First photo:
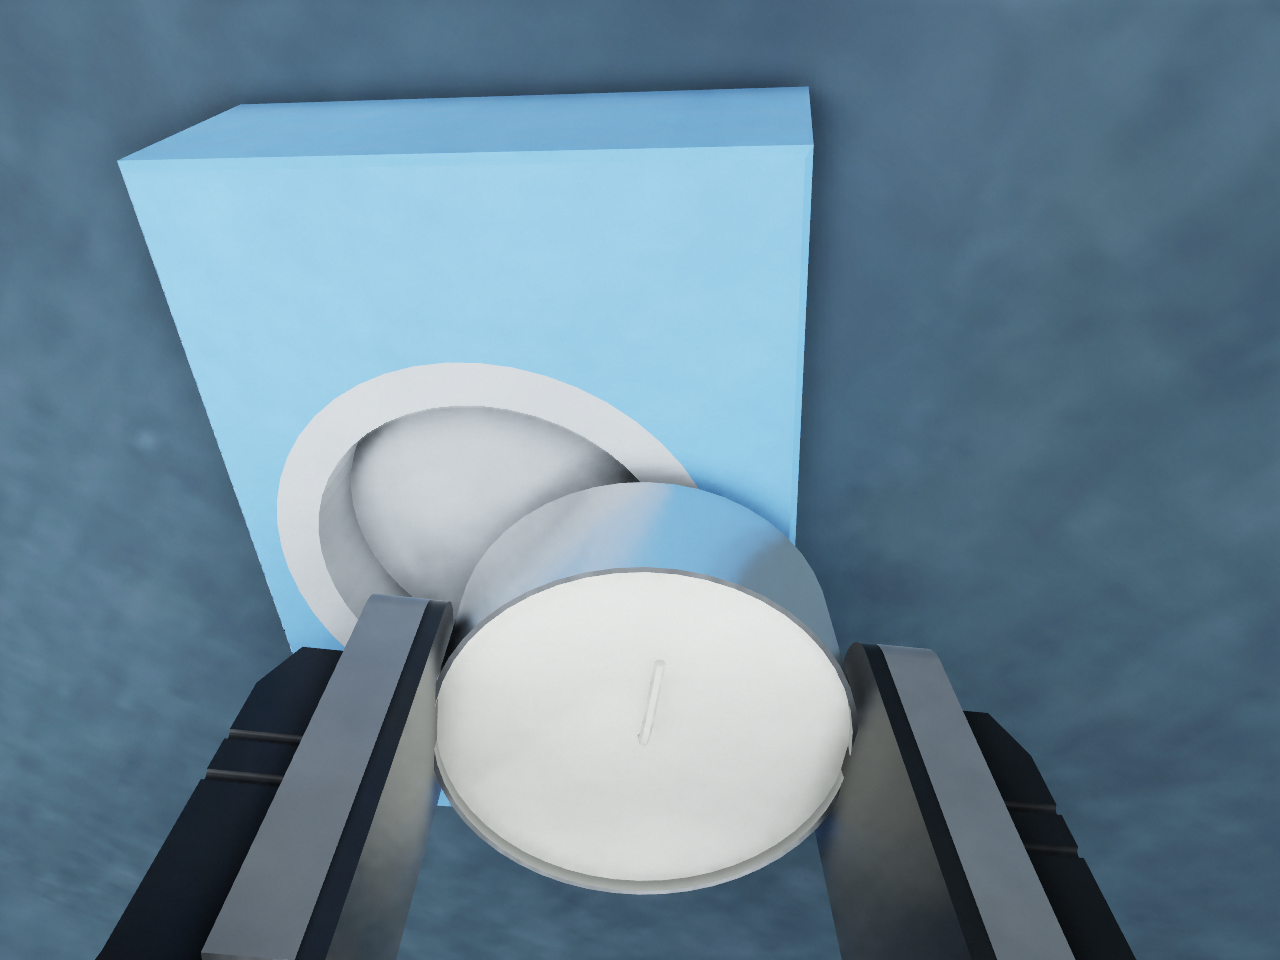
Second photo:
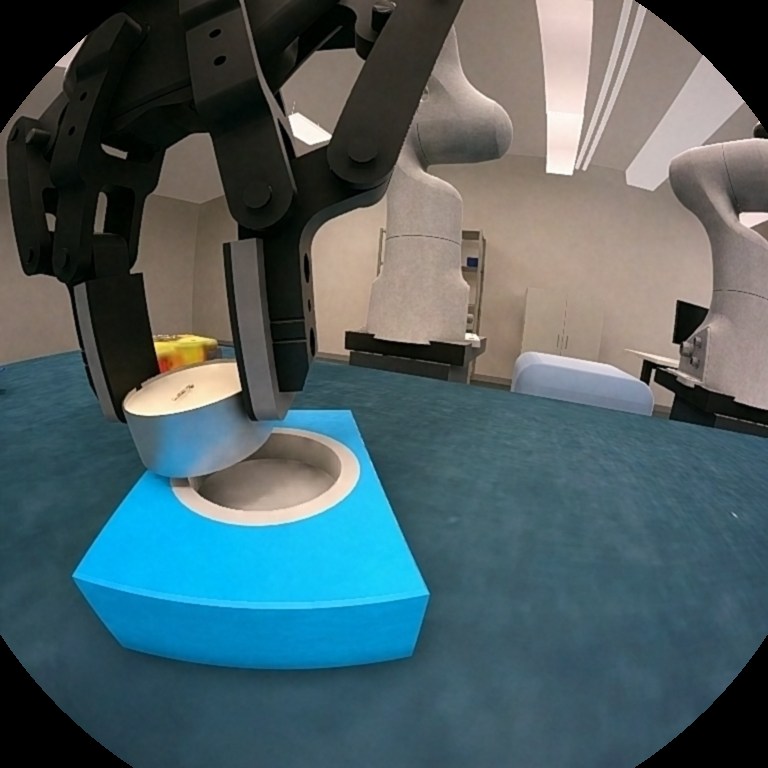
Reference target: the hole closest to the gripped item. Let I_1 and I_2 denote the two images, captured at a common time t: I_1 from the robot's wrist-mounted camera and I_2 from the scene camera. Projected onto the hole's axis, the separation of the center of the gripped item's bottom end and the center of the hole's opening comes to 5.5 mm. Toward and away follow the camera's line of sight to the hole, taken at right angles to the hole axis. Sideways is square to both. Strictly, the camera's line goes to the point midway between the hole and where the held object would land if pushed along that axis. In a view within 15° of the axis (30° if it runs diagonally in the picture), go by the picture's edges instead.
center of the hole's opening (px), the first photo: x=498, y=567
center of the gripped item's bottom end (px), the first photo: x=643, y=643
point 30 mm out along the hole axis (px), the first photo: x=402, y=801
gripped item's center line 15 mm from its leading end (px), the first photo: x=642, y=748
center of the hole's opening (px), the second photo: x=263, y=463
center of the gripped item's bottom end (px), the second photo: x=205, y=435
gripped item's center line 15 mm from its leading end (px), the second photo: x=191, y=381
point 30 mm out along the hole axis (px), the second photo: x=258, y=344
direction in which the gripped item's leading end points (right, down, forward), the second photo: [0.03, 0.93, 0.37]
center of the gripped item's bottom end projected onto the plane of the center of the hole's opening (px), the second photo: x=208, y=453
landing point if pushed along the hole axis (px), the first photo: x=649, y=608

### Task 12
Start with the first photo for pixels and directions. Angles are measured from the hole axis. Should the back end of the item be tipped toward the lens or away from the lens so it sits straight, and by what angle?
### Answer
Away from the lens, 8°

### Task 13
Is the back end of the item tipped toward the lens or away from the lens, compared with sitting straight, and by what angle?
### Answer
Toward the lens, 8°

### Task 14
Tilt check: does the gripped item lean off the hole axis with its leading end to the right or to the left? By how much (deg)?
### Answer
left, 5°

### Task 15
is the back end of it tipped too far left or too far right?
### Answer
right

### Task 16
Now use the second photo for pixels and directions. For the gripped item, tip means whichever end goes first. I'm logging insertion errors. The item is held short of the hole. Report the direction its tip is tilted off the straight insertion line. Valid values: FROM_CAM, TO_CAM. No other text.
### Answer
FROM_CAM
